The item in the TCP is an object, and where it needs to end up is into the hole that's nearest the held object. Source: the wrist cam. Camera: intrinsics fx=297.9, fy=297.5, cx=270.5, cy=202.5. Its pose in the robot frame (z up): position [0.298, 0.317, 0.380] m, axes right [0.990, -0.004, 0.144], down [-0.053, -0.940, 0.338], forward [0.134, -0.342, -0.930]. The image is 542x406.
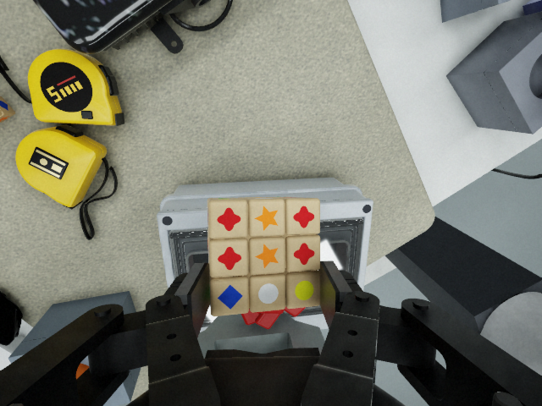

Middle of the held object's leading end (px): (258, 293)
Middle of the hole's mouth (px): (255, 367)
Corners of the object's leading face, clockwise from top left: (208, 283), (290, 277), (321, 307), (210, 318)
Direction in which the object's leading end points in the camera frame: [0.01, 1.00, 0.04]
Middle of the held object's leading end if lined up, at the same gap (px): (253, 287)
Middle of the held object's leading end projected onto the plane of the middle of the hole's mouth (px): (260, 376)
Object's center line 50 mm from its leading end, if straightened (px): (256, 210)

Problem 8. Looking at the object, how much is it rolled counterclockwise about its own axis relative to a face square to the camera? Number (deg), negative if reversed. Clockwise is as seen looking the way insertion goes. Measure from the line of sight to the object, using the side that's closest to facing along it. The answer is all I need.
10

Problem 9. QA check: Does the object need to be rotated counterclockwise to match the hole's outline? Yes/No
No

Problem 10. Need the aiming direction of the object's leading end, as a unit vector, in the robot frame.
[-0.04, -0.95, 0.30]

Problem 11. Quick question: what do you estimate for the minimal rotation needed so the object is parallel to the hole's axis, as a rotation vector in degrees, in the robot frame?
[18, 0, 2]

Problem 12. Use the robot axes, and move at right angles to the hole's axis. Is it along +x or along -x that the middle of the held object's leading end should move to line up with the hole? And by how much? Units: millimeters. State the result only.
-x, 2.1 mm

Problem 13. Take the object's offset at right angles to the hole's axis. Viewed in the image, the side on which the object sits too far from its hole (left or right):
Right

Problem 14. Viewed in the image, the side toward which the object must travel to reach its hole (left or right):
Left

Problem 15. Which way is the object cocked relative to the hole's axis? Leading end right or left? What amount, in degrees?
Left, 1°

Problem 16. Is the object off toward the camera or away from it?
toward

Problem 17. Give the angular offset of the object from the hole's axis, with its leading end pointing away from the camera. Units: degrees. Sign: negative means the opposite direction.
-18

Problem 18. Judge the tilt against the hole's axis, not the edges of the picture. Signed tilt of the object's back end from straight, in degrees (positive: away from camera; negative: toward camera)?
+18°
